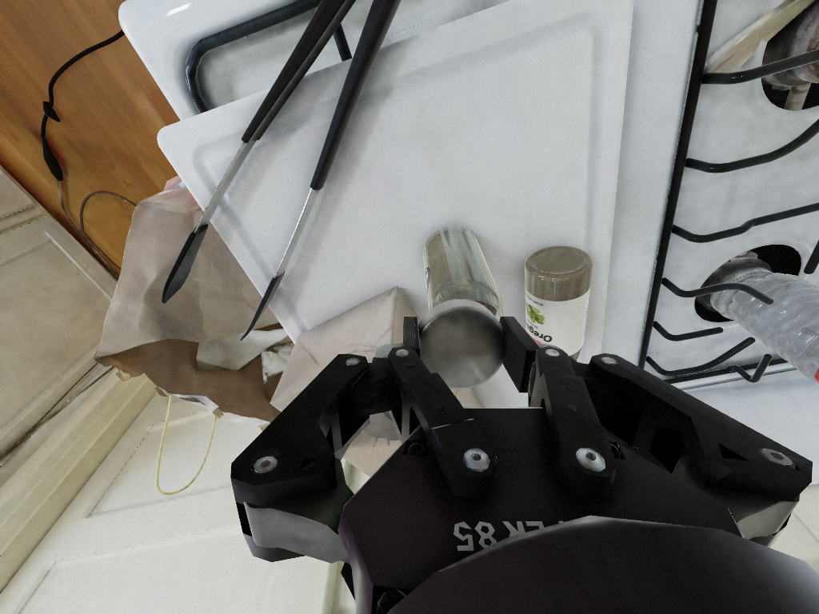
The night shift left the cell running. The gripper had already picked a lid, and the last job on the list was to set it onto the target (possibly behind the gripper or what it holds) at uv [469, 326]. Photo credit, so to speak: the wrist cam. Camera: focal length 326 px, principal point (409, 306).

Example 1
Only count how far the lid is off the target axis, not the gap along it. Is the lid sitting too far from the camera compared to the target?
No
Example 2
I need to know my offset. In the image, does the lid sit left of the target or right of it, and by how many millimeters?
Left of it, 7.7 mm
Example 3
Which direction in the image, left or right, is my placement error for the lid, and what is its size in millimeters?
Left, 7.7 mm
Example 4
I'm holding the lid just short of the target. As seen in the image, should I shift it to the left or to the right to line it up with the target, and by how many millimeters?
To the right, 7.7 mm
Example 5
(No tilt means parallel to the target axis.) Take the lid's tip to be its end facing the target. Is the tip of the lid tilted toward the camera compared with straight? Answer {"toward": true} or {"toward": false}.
{"toward": false}
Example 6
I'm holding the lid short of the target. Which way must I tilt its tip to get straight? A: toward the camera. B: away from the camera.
A
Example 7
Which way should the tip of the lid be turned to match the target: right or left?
Right
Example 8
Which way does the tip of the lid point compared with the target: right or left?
Left
